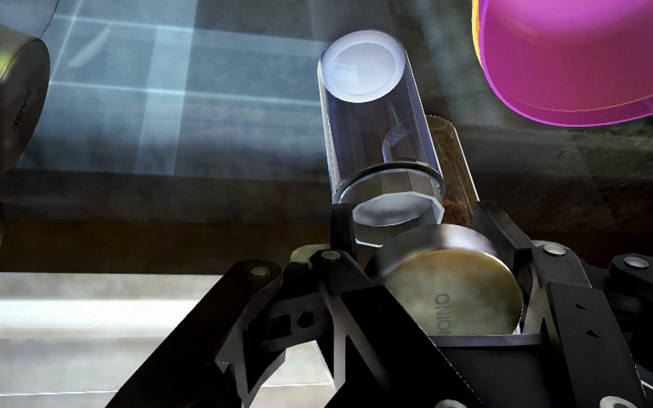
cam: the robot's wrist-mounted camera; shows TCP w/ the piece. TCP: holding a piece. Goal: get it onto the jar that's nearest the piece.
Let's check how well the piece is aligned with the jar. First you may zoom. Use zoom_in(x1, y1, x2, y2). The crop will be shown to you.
zoom_in(210, 20, 570, 380)
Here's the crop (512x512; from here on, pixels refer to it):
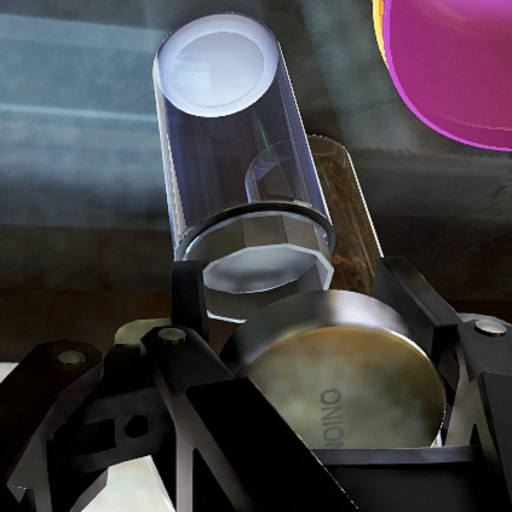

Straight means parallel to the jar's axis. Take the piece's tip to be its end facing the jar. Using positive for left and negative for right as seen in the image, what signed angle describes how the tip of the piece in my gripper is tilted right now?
4°

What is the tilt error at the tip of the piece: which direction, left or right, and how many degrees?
Left, 4°

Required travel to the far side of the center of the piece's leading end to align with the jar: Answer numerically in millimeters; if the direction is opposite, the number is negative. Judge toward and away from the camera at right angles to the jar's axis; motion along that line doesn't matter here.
17

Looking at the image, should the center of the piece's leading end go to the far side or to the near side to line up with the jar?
far side

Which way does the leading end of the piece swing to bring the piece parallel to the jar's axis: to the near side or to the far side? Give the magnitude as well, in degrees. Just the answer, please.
near side, 30°

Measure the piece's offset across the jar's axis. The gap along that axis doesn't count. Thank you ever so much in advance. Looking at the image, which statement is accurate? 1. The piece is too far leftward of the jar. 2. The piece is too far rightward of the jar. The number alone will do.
2

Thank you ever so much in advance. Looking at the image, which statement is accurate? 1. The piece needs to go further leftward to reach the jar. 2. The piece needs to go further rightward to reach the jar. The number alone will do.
1
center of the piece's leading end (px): (317, 381)
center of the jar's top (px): (261, 286)
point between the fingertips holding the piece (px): (283, 291)
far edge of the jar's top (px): (269, 320)
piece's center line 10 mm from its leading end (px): (328, 412)
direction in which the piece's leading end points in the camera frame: [-0.02, -0.43, 0.90]

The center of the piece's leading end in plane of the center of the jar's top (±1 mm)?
no
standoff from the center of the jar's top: 35 mm
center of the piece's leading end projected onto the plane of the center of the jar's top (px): (284, 244)
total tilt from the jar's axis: 30°
